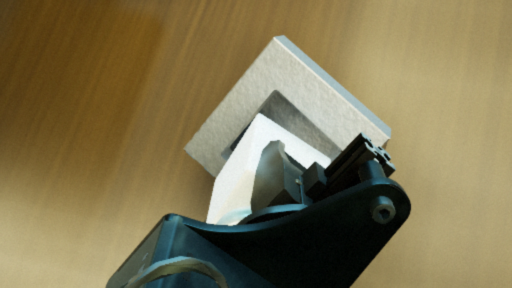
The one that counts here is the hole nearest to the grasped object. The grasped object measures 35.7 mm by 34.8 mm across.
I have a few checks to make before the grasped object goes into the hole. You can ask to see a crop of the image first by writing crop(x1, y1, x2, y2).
crop(160, 48, 400, 288)
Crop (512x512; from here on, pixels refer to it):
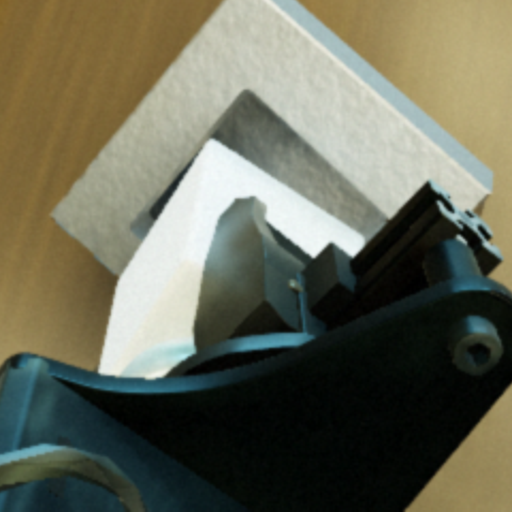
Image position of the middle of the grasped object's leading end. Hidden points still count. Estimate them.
(239, 261)
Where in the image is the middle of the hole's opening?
(256, 224)
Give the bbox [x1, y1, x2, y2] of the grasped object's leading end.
[113, 135, 369, 379]
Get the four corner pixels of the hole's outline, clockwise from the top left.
(245, 86), (395, 217), (266, 356), (124, 230)
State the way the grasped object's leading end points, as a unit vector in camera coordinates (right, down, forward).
[0.08, -0.30, 0.95]
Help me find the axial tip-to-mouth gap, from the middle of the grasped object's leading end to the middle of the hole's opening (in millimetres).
4.6 mm
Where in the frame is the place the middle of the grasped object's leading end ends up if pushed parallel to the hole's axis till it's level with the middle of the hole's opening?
(244, 255)
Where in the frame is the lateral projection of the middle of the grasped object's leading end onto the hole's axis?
(251, 229)
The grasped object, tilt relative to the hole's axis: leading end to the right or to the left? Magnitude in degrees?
left, 9 degrees
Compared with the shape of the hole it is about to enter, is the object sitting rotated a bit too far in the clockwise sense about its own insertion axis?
No
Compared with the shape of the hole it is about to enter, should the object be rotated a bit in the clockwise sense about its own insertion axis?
Yes
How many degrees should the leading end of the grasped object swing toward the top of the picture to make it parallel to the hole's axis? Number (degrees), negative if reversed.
-5
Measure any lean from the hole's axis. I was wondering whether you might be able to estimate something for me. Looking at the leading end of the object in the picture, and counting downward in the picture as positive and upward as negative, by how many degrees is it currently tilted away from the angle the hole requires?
-5°
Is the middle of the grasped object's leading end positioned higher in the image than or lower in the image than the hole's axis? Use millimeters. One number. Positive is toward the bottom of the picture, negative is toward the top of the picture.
6.2
